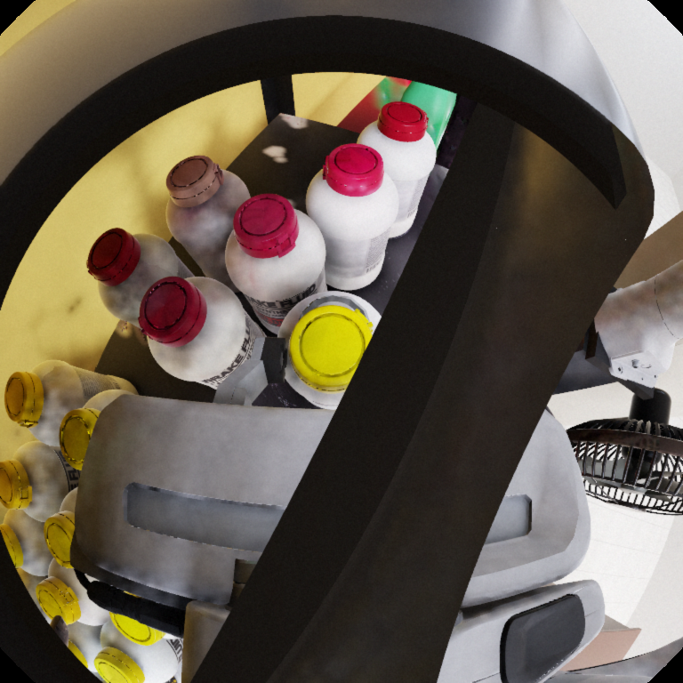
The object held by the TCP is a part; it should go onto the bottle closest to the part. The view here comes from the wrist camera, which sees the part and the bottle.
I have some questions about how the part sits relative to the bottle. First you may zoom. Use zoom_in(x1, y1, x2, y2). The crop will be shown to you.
zoom_in(250, 290, 410, 450)
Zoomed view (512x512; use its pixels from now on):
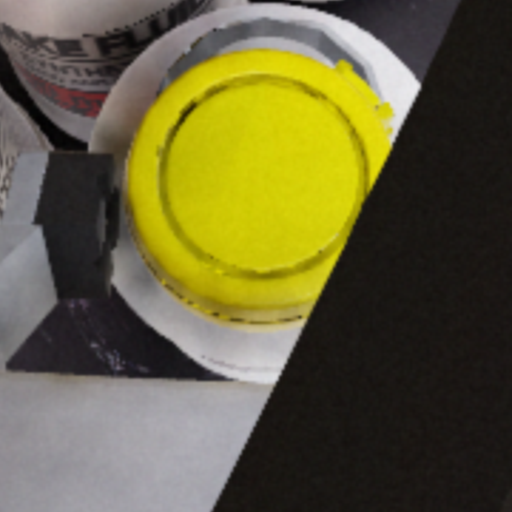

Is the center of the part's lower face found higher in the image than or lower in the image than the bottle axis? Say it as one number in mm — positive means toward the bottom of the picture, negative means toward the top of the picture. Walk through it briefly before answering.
Bottom at (266,194), bottle at (267,121)
Gap along the axis ≈ 1.6 mm
Pushed straight on, it lands at (266,196)
Its miss has a component of 75.0 px toward the bottom of the picture
Scale that way ≈ 5.76 px/mm
Offset = 75.0 / 5.76 = 13.0 mm
Answer: 13.0

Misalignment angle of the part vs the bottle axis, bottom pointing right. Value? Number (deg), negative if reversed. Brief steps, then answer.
Bottom at (266,194)
10 mm back along its center line: (266,180)
If it were straight, that would be at (266,180)
The difference has a component of 0.6 px right
At about 6.44 px/mm, that's 0.6 / 6.44 = 0.1 mm
Its top leans asin(0.1 / 10) = 1° that way, so its bottom points left
Answer: -1
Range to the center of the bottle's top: 17.2 cm
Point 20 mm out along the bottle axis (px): (267,83)
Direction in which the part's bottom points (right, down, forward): [-0.03, 0.24, 0.97]
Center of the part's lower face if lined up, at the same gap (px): (267,119)
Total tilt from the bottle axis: 1°
